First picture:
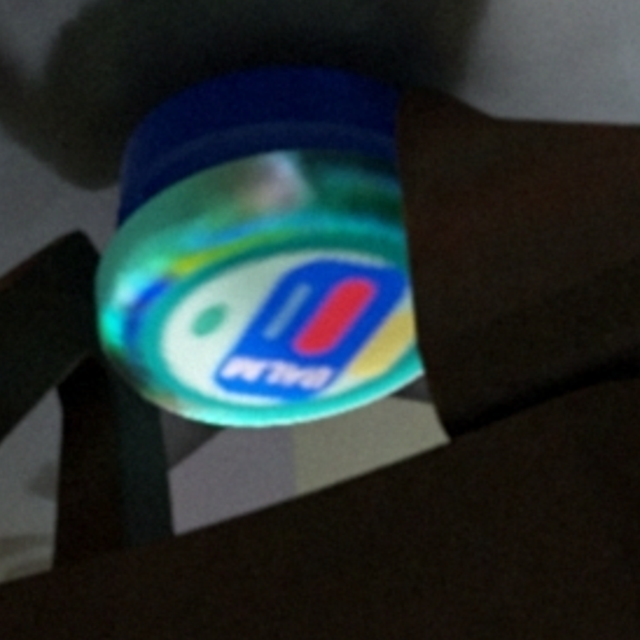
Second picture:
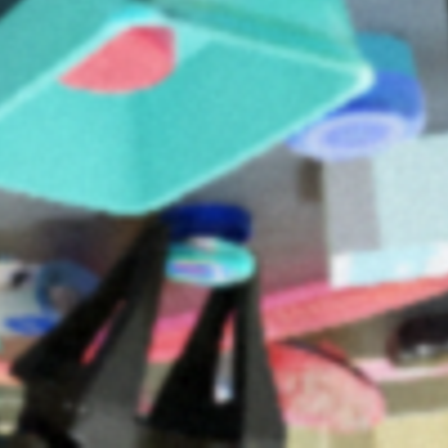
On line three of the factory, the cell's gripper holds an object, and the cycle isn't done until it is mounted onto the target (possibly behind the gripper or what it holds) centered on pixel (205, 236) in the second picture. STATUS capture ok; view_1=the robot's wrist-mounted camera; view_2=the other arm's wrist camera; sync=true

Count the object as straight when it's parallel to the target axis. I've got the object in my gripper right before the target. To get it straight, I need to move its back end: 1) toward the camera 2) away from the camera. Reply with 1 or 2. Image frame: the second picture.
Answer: 2
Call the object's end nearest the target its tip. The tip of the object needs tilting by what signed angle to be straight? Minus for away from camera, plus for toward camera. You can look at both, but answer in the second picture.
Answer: +3°
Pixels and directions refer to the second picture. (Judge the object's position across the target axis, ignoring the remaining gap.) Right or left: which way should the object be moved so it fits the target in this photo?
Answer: right
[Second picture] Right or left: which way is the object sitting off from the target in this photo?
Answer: left
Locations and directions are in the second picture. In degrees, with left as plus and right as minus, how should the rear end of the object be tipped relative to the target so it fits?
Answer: -8°
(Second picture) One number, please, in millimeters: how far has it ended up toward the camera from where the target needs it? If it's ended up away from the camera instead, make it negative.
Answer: -1.3 mm
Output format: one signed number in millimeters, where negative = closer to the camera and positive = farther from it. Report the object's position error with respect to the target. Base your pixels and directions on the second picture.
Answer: 1.3
